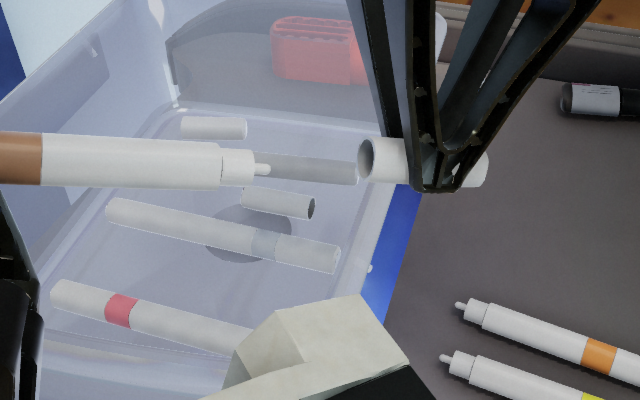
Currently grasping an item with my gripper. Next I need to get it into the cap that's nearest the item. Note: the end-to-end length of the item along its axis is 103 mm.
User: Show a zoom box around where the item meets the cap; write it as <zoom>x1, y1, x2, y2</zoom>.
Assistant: <zoom>70, 30, 410, 370</zoom>
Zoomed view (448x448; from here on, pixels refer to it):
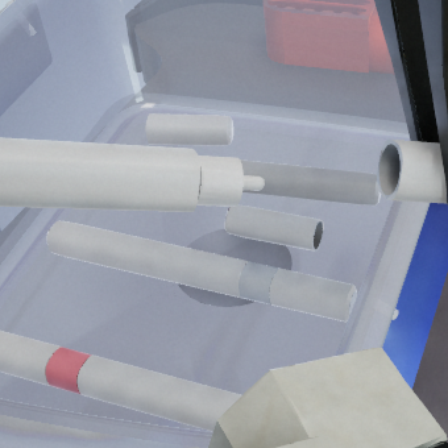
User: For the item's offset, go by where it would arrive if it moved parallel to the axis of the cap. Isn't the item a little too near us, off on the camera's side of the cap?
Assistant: No
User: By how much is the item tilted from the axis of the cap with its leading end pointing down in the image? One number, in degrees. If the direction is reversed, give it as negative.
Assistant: -1
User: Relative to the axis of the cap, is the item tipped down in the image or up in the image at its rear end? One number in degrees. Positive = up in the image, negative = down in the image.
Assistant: -1
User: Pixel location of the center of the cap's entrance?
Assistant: [389, 169]
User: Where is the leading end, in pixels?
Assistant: [264, 183]
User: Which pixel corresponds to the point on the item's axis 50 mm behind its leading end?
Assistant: [18, 172]
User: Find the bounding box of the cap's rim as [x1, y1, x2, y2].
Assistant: [379, 144, 400, 195]
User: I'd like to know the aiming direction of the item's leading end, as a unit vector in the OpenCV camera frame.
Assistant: [0.93, 0.03, 0.38]
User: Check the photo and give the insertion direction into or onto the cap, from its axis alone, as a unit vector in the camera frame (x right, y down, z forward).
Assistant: [0.94, 0.04, 0.35]
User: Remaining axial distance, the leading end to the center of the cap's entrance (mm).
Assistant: 25.7 mm
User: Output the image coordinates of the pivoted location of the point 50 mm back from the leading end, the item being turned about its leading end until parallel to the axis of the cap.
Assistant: [17, 168]
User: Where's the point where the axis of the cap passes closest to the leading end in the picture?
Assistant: [275, 161]
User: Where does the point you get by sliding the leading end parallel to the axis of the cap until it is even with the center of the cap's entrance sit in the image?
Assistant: [375, 190]
